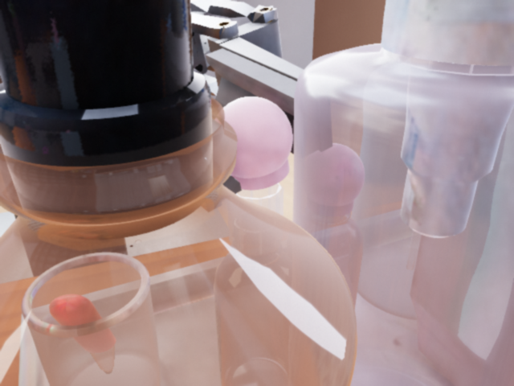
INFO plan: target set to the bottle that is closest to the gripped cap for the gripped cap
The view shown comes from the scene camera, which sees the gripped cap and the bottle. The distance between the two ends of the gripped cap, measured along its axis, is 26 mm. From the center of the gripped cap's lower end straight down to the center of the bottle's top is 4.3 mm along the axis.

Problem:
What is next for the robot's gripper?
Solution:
Swing the gripped cap's upper end 12 degrees right and 6 degrees away from the camera, pivoting on its leading end. Move the gripped cap 2 mm left and 1 mm towards the camera. Then push it straight on.
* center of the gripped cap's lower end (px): (260, 173)
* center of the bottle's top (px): (255, 187)
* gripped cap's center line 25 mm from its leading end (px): (242, 102)
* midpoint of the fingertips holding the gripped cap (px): (264, 143)
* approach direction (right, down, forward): [0.01, 0.89, 0.46]
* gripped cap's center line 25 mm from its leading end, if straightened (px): (259, 97)
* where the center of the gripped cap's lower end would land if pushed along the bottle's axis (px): (260, 185)
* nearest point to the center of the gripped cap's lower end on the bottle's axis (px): (255, 175)
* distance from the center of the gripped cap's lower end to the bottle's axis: 2 mm
